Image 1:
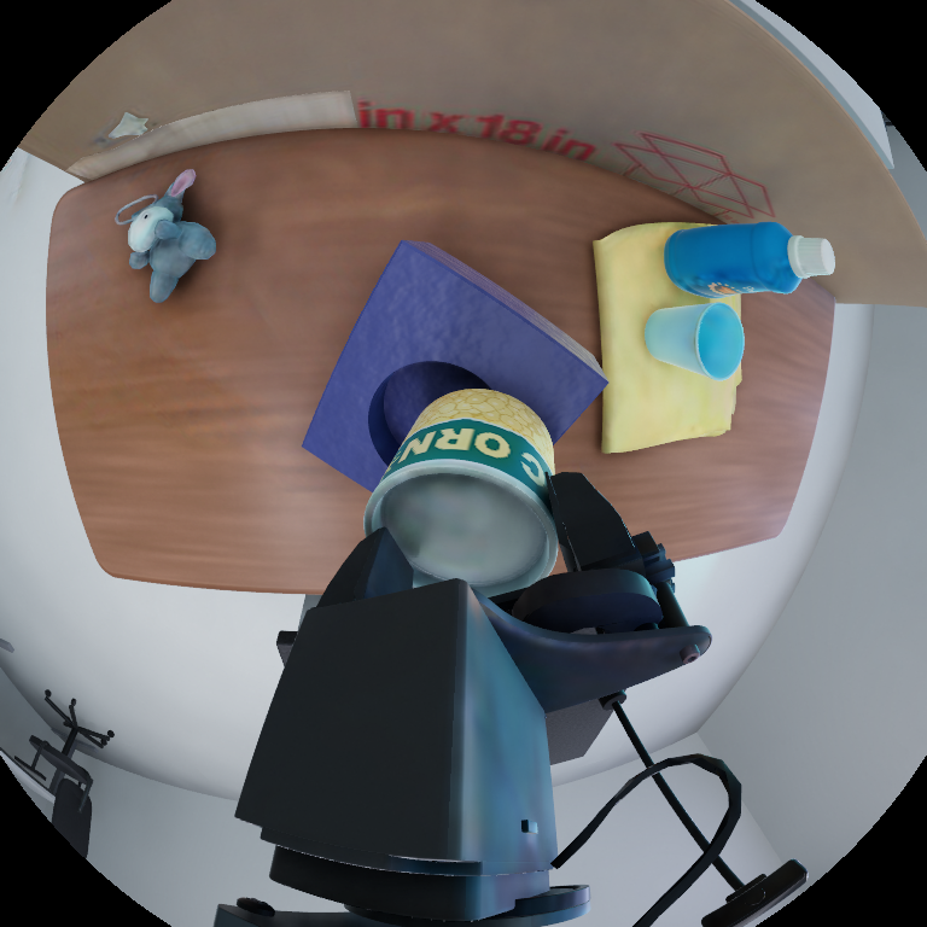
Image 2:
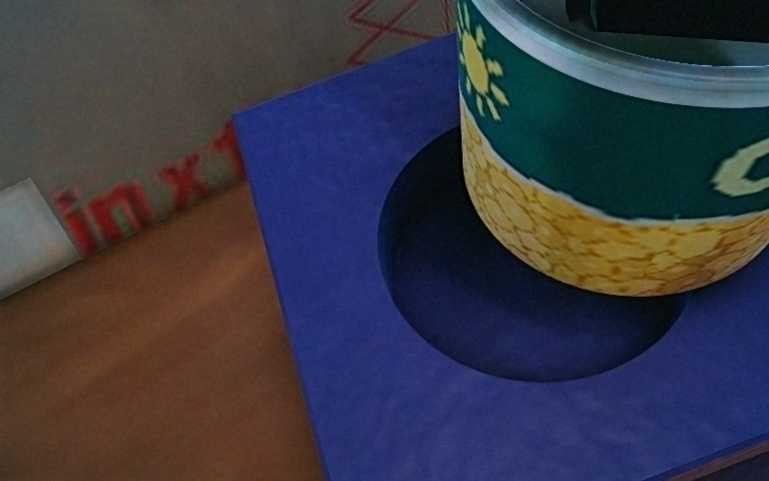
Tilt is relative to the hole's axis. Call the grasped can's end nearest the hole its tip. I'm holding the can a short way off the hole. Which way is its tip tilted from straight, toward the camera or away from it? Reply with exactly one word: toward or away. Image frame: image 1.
toward

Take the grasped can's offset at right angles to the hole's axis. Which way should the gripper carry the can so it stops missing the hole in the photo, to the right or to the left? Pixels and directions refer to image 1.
It should carry it to the left.

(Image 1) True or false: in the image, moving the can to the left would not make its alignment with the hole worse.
True

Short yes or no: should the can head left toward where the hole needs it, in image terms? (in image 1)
Yes
